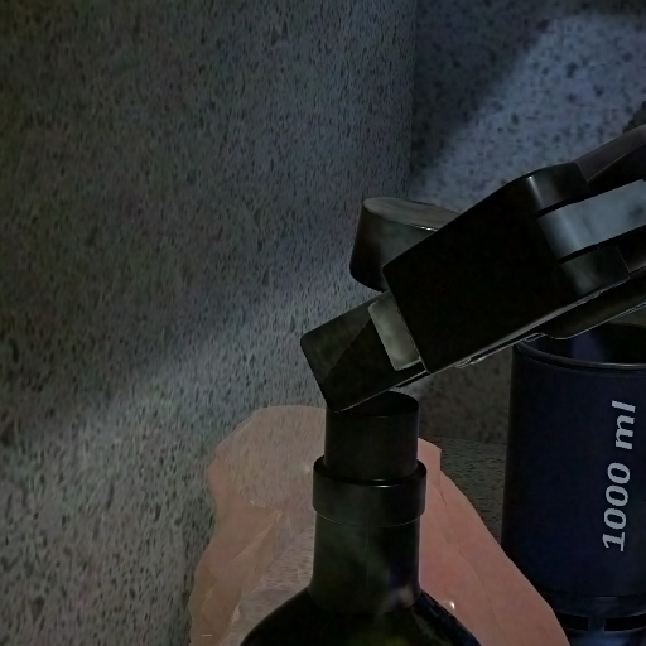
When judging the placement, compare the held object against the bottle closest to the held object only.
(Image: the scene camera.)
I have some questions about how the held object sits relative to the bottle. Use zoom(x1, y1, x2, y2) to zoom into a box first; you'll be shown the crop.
zoom(220, 150, 530, 460)
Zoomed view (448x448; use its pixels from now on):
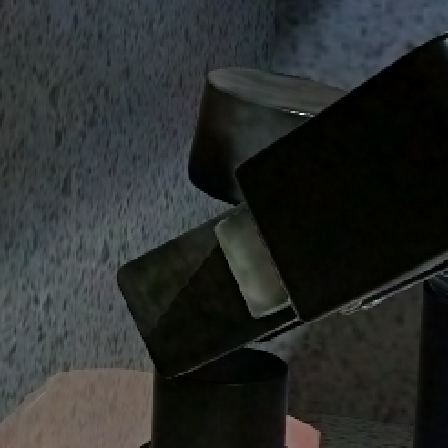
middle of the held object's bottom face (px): (268, 194)
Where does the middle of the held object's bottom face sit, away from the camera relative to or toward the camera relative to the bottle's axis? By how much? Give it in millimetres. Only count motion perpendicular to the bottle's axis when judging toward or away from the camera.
2 mm toward
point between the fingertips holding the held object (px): (195, 310)
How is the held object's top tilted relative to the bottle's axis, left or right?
right
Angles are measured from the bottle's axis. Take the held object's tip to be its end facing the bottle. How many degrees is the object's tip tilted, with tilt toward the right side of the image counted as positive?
-9°
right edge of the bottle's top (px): (289, 365)
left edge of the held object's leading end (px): (185, 177)
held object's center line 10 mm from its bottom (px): (280, 140)
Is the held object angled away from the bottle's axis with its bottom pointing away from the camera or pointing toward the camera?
away
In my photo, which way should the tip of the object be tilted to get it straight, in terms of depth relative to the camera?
Toward the camera
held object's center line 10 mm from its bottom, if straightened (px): (271, 138)
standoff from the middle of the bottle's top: 32 mm
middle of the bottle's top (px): (221, 362)
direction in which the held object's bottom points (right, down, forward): [-0.19, 0.94, 0.28]
